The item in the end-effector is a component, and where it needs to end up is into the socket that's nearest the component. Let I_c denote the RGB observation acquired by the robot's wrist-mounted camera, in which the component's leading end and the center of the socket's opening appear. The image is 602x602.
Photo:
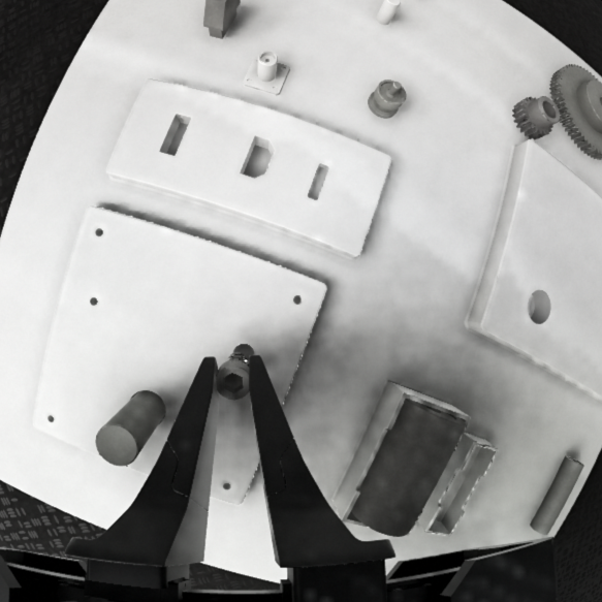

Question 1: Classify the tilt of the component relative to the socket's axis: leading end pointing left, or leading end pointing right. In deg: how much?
1° right
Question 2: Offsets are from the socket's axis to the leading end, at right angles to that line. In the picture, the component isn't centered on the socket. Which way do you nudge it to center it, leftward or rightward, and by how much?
Rightward, 2.6 mm
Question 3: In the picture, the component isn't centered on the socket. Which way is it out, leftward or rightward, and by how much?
Leftward, 2.6 mm
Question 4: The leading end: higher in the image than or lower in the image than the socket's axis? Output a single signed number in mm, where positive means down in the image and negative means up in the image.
+2.8
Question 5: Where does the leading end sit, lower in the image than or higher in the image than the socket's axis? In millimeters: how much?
2.8 mm lower
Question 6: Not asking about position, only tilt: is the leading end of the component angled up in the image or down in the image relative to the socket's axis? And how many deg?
5° up
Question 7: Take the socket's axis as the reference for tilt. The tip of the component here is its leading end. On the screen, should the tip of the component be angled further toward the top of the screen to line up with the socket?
No
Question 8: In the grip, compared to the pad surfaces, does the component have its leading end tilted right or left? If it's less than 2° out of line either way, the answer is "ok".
ok
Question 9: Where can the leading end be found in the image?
x=237, y=361
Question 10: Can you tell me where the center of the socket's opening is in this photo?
x=243, y=354
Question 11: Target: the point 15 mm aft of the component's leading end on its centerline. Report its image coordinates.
x=235, y=371
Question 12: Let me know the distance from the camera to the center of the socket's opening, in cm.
16.1 cm
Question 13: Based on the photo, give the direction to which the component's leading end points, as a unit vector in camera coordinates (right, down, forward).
[0.02, -0.26, 0.97]
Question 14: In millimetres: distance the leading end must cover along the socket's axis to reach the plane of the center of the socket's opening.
Unclear from nearly end-on: about 0 to 9 mm. A side view would settle it.
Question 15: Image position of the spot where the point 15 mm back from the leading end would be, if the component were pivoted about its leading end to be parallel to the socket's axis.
x=236, y=368
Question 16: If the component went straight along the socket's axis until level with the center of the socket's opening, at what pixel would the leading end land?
x=237, y=360
